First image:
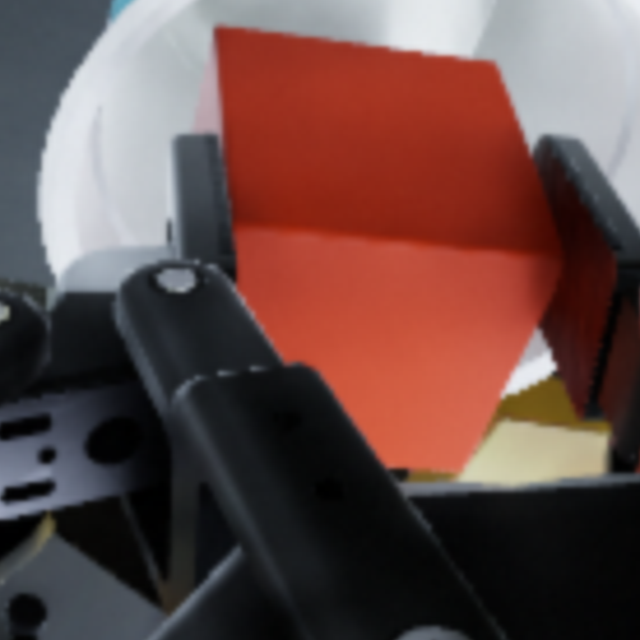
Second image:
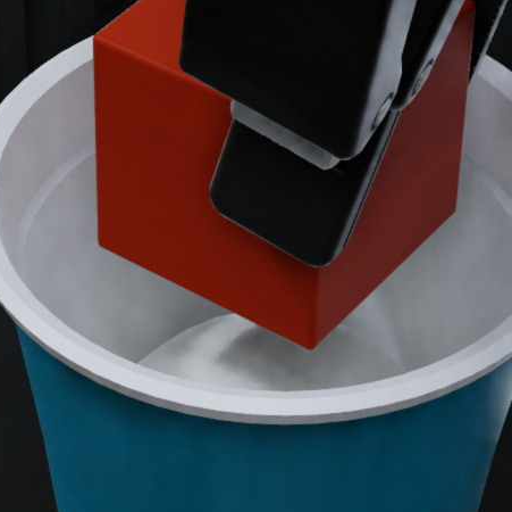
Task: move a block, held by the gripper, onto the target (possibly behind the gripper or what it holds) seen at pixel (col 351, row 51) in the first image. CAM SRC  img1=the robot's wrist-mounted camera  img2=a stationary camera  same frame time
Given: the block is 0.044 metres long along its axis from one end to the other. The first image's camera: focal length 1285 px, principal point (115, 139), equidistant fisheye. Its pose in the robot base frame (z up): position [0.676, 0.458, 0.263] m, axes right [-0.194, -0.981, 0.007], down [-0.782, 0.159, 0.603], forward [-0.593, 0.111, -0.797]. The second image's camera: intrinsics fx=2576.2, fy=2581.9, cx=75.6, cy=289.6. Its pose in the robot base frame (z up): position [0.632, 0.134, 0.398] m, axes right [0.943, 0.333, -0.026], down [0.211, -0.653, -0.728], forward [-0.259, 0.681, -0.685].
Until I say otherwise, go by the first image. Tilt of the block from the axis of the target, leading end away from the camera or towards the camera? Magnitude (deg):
0°
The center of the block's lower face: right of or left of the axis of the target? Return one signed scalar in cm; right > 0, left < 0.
-0.81
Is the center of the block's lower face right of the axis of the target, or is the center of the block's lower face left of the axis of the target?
Left
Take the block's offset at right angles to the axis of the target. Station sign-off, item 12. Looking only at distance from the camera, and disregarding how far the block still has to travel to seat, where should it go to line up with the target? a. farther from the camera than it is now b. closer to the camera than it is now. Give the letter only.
b
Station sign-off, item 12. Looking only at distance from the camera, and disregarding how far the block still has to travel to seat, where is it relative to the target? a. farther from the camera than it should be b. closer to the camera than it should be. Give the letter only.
a
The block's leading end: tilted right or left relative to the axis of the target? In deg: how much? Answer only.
Right, 1°
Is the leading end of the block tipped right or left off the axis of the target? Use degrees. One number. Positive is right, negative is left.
1
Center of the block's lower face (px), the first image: (326, 156)
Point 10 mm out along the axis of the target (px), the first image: (360, 84)
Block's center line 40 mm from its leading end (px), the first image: (359, 343)
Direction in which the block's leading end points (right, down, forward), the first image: [0.01, -0.61, 0.79]
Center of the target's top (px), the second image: (274, 365)
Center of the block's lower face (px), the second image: (277, 229)
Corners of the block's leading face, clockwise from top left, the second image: (95, 246), (247, 117), (457, 212), (311, 354)
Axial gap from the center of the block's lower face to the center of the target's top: 2.41 cm
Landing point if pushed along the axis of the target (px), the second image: (273, 331)
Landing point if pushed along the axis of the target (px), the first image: (307, 69)
